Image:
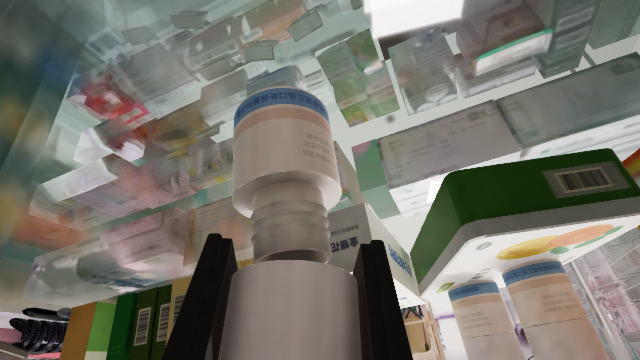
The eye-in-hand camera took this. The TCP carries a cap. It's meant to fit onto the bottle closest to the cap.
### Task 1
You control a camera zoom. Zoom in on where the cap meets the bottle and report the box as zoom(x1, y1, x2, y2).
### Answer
zoom(200, 180, 380, 360)
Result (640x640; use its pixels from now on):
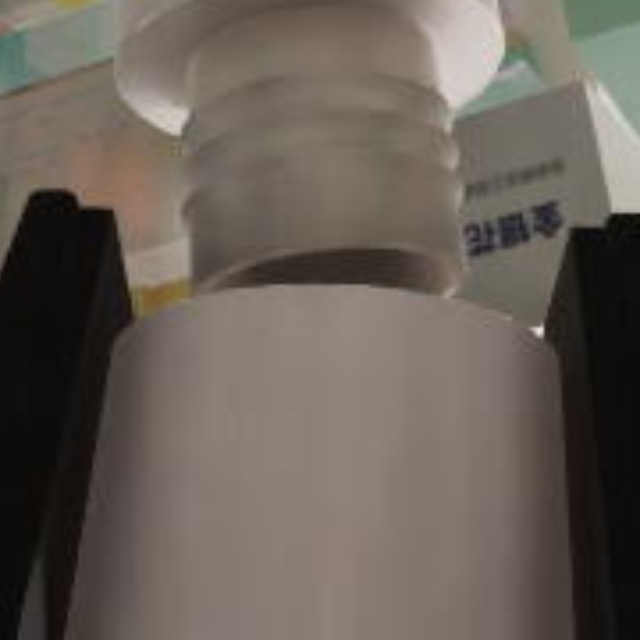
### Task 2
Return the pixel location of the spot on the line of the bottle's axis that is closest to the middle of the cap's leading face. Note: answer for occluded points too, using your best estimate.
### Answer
(337, 366)
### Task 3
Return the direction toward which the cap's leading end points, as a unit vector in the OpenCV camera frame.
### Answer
[0.01, -0.82, 0.58]
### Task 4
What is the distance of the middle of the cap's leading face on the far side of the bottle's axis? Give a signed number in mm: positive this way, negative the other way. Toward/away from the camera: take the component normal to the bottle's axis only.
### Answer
0.1
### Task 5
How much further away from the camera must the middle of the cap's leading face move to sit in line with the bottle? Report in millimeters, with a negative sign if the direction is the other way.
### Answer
-0.1
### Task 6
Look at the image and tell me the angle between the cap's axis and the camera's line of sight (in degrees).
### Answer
72°
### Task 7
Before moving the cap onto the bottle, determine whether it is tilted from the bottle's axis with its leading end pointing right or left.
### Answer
right
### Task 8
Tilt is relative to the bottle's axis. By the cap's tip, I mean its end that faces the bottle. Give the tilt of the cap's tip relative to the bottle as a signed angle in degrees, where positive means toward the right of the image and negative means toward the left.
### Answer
+8°
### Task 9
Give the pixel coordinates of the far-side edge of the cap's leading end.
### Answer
(341, 428)
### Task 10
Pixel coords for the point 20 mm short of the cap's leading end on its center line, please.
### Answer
(325, 611)
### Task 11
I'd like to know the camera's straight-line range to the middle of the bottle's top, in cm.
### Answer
11.5 cm
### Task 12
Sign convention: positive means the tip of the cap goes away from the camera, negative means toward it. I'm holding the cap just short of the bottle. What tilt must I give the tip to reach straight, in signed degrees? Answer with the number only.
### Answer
-4
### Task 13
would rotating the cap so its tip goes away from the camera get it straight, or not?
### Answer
no
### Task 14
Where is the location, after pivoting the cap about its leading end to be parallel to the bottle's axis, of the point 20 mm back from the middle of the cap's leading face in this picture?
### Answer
(357, 611)
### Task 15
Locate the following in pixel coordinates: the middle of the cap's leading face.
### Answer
(337, 366)
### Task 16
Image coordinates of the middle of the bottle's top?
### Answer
(331, 291)
